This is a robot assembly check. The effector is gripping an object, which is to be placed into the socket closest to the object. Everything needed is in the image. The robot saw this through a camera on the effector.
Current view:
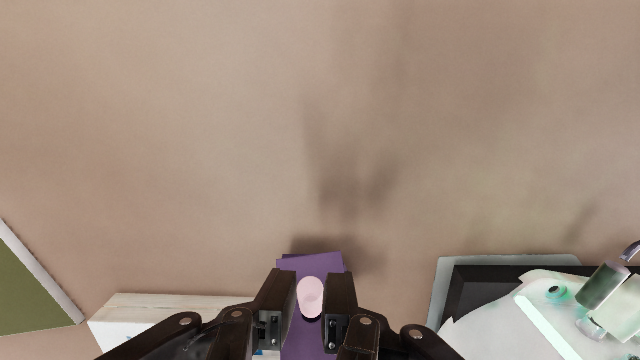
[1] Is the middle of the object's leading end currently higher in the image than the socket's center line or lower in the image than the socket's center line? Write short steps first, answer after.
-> Leading end at [311, 305], socket at [311, 310]
Gap along the axis ≈ 20.9 mm
Pushed straight in, it lands at [311, 313]
Its miss has a component of 3.7 px toward the bottom of the picture
Scale that way ≈ 1.49 px/mm
Offset = 3.7 / 1.49 = 2.5 mm
Answer: Lower
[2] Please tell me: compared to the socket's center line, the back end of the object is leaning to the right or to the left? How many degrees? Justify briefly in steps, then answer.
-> Leading end at [311, 305]
30 mm back along its center line: [310, 290]
If it were straight, that would be at [310, 289]
The difference has a component of 0.2 px to the left
At about 1.73 px/mm, that's 0.2 / 1.73 = 0.1 mm
Its back end leans asin(0.1 / 30) = 0° that way
Answer: 0 degrees
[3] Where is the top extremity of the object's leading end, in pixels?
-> [311, 293]
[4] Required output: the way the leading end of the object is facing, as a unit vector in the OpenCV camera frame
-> [0.00, 0.65, 0.76]
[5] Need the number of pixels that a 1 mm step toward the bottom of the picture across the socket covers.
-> 1.5
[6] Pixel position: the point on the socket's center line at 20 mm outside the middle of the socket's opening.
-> [311, 301]
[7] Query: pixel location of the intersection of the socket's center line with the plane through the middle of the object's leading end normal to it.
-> [311, 301]
